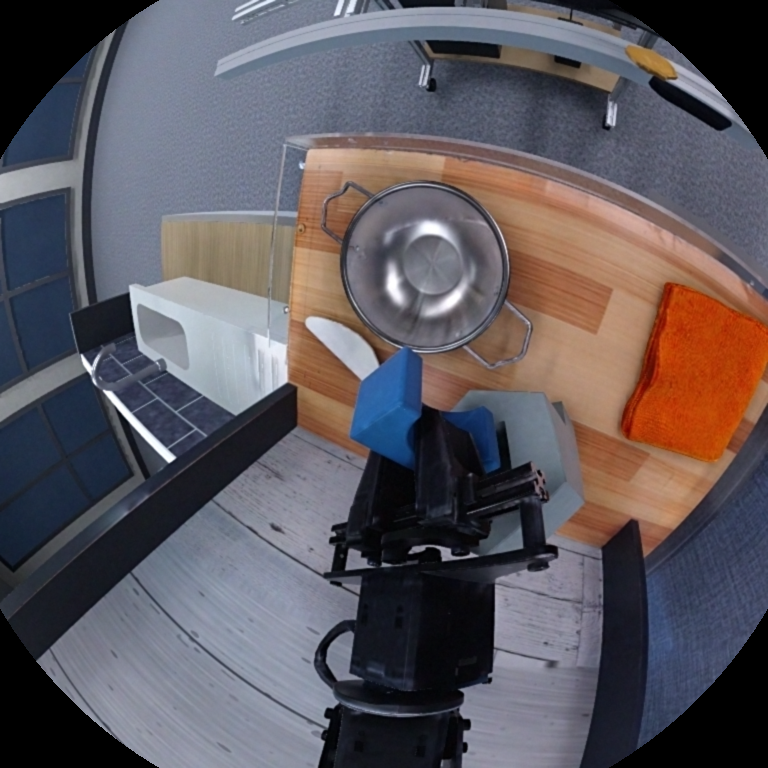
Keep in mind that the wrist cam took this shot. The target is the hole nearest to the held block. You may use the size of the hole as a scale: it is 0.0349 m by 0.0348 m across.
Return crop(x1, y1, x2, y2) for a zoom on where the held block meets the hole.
crop(370, 380, 600, 610)
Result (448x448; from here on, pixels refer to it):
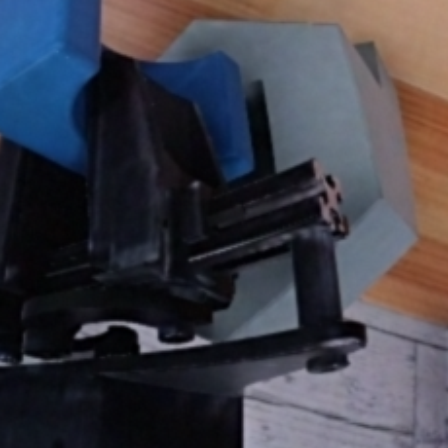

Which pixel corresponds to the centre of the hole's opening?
[209, 160]

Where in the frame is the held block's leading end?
[198, 138]

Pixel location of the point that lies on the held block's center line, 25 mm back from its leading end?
[133, 96]

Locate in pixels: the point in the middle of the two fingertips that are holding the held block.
[94, 89]

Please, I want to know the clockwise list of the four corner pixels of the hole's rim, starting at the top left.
[150, 123], [261, 77], [281, 205], [153, 241]

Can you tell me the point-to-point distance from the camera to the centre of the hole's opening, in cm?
15.2 cm

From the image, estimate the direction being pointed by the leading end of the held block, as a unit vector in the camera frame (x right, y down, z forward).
[0.75, 0.51, 0.43]

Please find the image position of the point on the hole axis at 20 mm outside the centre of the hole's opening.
[166, 130]

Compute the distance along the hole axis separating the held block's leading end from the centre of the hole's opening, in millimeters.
5

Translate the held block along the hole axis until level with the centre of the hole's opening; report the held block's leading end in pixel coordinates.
[209, 146]

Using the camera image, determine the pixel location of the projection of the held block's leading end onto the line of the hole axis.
[198, 153]

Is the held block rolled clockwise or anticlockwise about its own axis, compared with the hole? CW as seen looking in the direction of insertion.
Anticlockwise

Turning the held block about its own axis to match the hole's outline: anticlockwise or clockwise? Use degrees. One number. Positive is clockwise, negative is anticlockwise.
2

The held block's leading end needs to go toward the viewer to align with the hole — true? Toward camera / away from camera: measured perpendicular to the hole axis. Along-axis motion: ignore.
Yes

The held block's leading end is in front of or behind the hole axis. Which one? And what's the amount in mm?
3 mm behind

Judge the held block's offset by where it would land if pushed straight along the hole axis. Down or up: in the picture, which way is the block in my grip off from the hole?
up

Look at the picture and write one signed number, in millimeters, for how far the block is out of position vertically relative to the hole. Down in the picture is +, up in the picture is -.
-3 mm

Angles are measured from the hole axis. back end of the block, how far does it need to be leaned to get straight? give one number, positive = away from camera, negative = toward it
-5°

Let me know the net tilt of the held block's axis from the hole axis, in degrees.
5
